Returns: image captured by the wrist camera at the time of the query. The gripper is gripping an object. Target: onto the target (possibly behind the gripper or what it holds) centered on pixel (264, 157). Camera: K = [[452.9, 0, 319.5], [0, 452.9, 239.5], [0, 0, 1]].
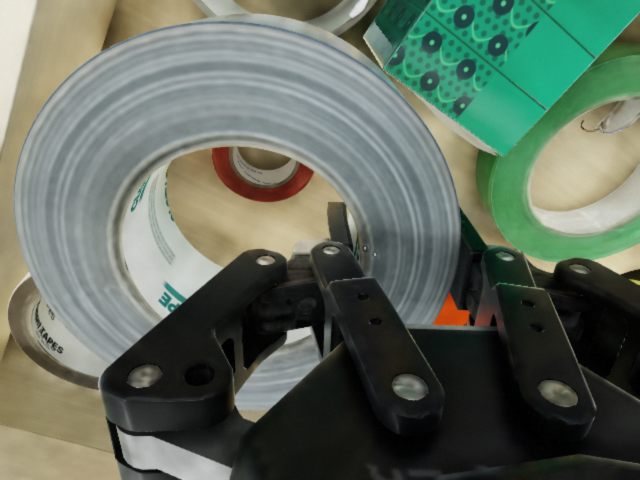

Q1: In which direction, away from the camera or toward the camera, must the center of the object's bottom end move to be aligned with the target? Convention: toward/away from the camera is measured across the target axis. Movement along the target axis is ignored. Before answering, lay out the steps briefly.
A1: Leading end at [259, 200], target at [264, 157]
Gap along the axis ≈ 49.4 mm
Pushed straight on, it lands at [266, 151]
Its miss has a component of 7.1 px toward the camera
Scale that way ≈ 1.82 px/mm
Offset = 7.1 / 1.82 = 3.9 mm
Answer: Away
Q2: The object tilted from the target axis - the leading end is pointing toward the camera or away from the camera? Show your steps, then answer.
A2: If it were straight, the object would be seen about 30° from end-on
It's seen about 25° from end-on
Its tail end leans 30 - 25 = 5° toward the camera, so its leading end points away from the camera
Answer: Away
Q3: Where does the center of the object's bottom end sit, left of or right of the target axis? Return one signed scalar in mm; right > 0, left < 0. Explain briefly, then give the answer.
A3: Leading end at [259, 200], target at [264, 157]
Gap along the axis ≈ 49.4 mm
Pushed straight on, it lands at [266, 151]
Its miss has a component of 1.1 px right
Scale that way ≈ 2.0 px/mm
Offset = 1.1 / 2.0 = 0.6 mm
Answer: 0.6
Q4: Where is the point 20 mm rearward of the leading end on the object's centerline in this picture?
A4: [253, 221]
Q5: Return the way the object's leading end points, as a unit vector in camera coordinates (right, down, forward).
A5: [0.00, -0.48, 0.88]
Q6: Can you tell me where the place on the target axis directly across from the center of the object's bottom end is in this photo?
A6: [257, 207]
